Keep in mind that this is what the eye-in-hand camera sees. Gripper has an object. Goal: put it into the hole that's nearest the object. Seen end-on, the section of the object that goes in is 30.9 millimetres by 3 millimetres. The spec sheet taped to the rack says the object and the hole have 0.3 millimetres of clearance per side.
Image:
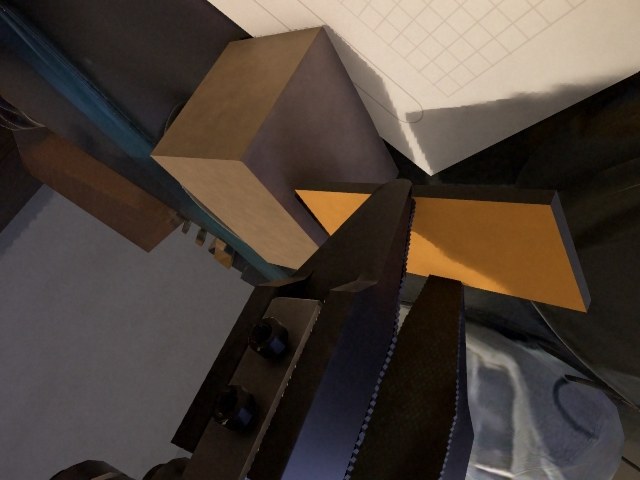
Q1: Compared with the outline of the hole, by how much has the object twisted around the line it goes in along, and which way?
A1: Clockwise, 4°.
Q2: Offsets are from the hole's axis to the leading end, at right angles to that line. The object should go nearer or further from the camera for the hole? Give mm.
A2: Further, 5.1 mm.
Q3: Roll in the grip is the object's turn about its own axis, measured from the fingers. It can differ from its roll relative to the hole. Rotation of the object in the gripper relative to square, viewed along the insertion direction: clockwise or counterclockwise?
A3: Counterclockwise
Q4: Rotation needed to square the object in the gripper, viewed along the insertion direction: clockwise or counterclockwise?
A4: Clockwise
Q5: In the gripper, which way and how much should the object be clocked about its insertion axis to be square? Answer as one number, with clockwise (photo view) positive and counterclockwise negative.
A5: 2°
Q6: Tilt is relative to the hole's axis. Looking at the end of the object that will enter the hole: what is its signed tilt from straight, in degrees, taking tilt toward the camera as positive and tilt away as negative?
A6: -8°
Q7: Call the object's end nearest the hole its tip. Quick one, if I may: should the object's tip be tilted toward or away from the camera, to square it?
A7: Toward
